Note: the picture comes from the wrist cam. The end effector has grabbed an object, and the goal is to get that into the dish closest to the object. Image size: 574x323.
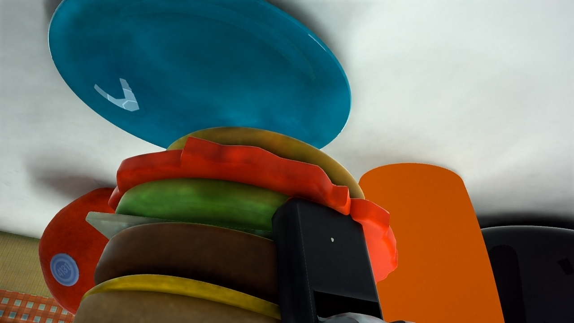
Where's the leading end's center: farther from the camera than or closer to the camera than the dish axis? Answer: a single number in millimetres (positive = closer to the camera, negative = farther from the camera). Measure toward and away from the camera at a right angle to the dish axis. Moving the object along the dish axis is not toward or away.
+6
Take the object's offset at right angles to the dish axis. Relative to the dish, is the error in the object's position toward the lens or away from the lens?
Toward the lens
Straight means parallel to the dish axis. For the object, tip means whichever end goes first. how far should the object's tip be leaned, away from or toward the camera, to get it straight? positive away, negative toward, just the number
-9°
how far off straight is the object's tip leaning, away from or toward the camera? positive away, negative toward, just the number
+9°
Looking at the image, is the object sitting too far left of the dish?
No
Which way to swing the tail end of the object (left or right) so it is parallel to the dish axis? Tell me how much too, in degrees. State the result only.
6° right
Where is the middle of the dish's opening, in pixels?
(205, 97)
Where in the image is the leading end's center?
(264, 188)
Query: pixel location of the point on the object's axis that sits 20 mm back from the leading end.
(248, 249)
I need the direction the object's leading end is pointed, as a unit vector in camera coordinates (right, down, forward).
[0.19, -0.79, 0.58]
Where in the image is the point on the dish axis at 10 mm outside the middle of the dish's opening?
(198, 123)
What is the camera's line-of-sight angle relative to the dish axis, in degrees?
58
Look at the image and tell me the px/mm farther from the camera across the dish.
1.6
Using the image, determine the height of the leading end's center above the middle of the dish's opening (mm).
31
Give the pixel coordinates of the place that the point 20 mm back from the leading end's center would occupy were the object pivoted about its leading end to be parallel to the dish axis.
(253, 254)
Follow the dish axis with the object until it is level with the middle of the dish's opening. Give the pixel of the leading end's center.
(278, 103)
